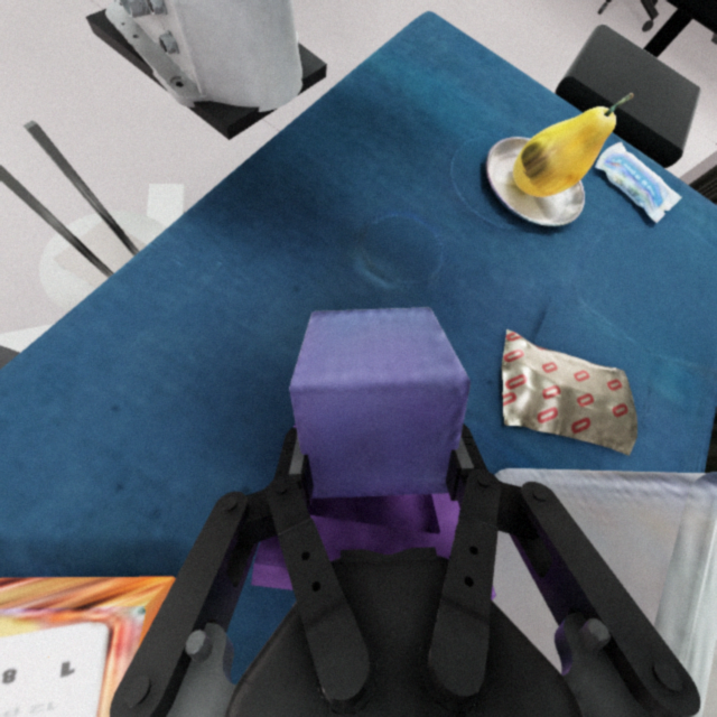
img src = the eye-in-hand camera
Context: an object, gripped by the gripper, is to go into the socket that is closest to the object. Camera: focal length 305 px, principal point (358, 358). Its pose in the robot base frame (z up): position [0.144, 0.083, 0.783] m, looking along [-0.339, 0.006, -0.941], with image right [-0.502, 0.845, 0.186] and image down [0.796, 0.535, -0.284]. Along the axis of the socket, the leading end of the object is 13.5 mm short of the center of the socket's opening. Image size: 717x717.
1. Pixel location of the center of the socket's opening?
(369, 464)

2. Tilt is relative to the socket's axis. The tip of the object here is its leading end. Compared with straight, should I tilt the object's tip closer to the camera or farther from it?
Closer to the camera.

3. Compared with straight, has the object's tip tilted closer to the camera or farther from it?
Farther from the camera.

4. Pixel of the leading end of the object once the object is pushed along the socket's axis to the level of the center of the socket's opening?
(369, 458)

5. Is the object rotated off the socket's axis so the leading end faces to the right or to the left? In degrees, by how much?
right, 12.8°

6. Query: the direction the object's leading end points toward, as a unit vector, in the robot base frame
[0.48, 0.48, -0.73]

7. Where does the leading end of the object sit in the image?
(374, 442)

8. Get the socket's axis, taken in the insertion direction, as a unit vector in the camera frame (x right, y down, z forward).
[-0.22, 0.86, 0.46]

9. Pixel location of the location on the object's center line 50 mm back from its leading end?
(374, 372)

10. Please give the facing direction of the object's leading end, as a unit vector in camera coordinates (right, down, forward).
[0.03, 0.85, 0.53]

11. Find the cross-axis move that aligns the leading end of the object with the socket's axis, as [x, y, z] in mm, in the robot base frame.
[3.6, 1.0, 3.6]

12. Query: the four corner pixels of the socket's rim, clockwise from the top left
(317, 414), (417, 432), (441, 534), (297, 513)

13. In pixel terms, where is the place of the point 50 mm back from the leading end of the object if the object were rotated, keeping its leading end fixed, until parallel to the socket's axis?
(397, 371)

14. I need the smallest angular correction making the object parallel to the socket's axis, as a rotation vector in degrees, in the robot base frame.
[-8, -7, -10]

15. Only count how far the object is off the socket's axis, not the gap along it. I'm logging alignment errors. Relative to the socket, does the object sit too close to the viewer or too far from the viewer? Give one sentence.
It sits too far from the viewer.

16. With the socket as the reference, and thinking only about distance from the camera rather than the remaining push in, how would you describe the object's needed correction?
Closer to the camera

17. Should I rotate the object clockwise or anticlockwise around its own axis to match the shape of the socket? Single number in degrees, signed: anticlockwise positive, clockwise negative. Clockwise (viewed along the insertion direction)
-1.5

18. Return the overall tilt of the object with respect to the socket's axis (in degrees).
15.0°
